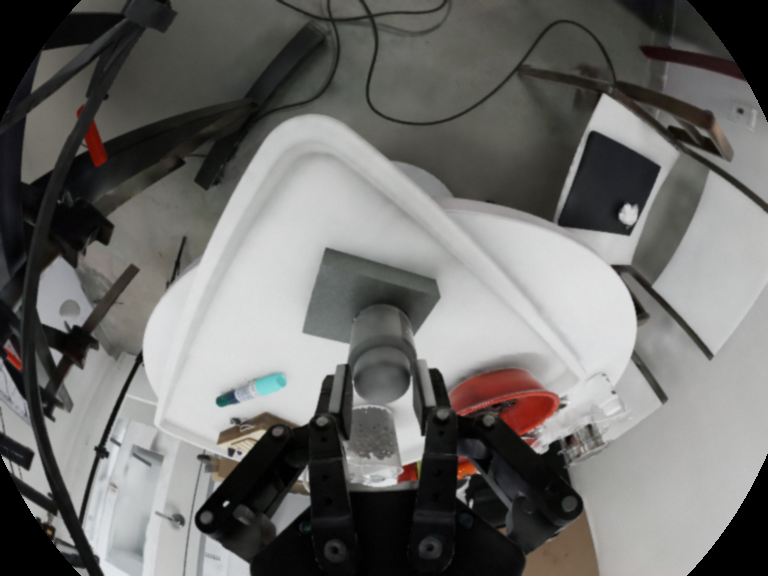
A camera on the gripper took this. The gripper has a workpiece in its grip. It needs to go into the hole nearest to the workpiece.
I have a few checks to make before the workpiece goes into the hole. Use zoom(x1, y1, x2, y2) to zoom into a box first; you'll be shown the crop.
zoom(280, 270, 460, 450)
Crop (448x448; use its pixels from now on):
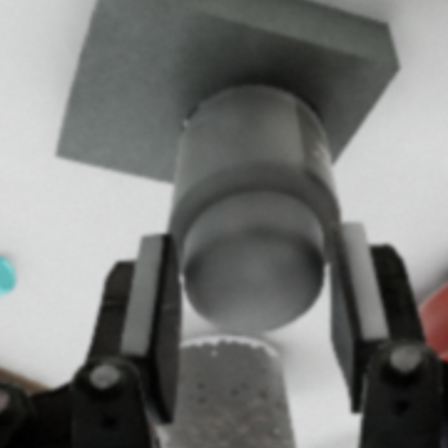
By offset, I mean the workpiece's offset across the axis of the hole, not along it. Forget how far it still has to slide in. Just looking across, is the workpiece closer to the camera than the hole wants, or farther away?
closer
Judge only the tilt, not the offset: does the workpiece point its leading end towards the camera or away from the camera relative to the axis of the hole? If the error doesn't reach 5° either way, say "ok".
Away
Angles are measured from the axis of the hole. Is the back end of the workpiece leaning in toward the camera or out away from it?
toward
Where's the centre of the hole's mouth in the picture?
(253, 135)
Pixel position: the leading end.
(252, 147)
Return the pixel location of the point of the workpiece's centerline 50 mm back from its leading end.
(253, 231)
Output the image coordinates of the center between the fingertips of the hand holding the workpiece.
(253, 258)
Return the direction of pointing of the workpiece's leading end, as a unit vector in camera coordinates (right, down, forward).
[-0.01, -0.27, 0.96]
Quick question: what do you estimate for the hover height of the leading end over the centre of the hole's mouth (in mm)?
8 mm
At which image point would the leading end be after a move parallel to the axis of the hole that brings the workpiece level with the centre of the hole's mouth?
(251, 128)
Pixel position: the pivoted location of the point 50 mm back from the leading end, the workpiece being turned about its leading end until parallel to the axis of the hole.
(259, 289)
